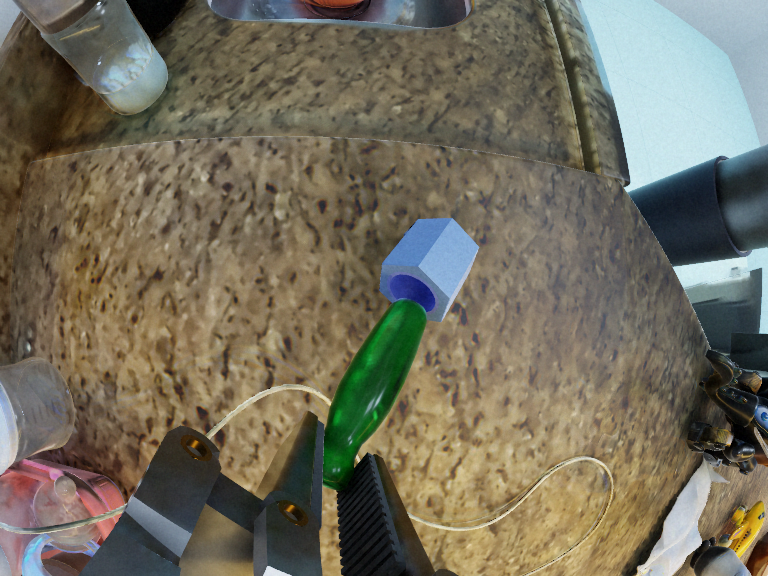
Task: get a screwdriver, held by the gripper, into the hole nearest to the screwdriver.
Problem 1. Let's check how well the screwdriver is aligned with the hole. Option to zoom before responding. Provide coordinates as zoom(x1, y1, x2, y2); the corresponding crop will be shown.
zoom(250, 190, 500, 440)
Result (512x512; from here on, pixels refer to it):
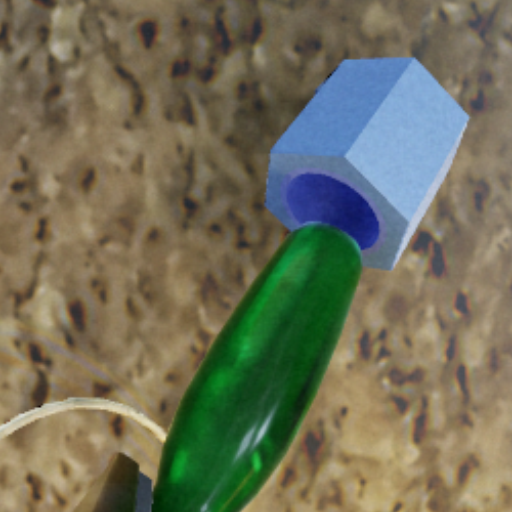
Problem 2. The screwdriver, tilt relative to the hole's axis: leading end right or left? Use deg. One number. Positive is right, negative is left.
-5
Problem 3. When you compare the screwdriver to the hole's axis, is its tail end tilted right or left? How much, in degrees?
right, 5 degrees
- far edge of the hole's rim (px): (316, 237)
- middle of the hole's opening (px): (332, 213)
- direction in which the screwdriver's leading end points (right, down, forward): [0.42, -0.70, 0.57]
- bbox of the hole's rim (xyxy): [286, 172, 379, 251]
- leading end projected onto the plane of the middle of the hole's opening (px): (343, 221)
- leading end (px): (331, 240)
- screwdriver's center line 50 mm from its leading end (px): (231, 431)
